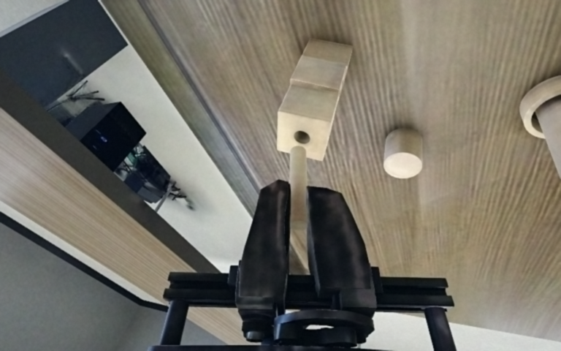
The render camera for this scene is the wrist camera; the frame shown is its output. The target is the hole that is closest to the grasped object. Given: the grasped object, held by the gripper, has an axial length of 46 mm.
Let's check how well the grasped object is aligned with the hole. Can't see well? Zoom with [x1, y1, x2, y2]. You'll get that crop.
[240, 120, 340, 220]
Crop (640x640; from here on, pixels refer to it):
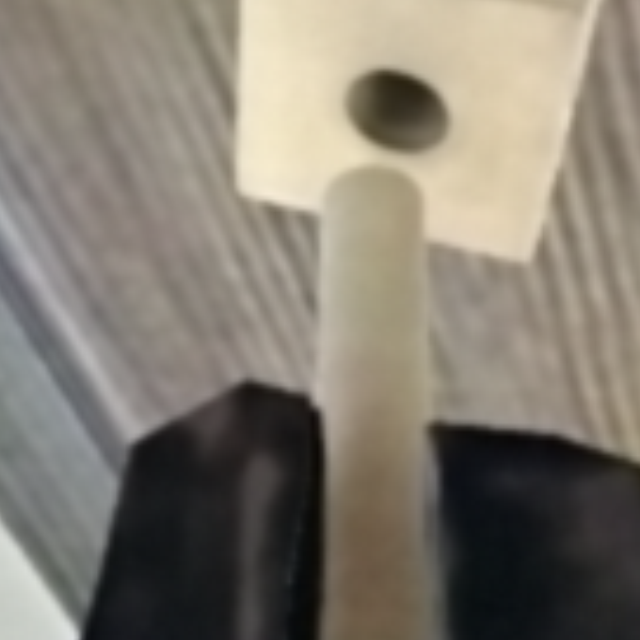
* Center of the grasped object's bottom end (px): (372, 199)
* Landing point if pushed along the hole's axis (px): (404, 111)
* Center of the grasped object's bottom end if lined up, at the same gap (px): (364, 200)
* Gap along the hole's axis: 11.2 mm
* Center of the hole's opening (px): (396, 112)
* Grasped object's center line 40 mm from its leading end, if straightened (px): (233, 586)
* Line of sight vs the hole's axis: 44.3 deg
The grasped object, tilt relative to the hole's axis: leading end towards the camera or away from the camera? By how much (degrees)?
Away, 4.3 deg
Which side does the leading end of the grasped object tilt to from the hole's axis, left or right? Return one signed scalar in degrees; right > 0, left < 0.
-13.8
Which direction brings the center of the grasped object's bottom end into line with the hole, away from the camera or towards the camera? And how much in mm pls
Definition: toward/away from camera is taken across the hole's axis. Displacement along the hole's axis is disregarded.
Away, 0.5 mm
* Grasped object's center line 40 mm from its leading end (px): (375, 597)
